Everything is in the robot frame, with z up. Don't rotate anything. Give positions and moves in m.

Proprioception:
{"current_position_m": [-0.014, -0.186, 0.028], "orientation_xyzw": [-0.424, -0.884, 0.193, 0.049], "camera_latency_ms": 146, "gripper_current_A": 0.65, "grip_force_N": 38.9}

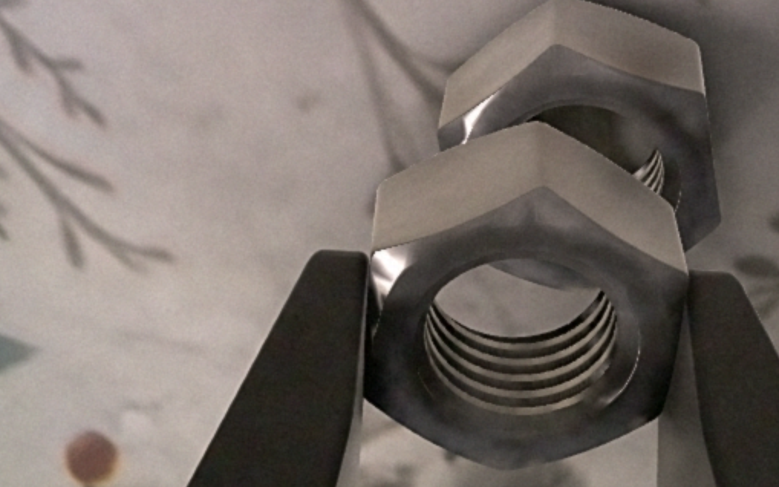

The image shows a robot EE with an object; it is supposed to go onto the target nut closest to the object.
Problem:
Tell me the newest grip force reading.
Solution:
38.9 N

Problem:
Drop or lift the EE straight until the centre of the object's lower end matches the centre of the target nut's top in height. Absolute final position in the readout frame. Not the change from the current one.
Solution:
[-0.014, -0.186, 0.018]
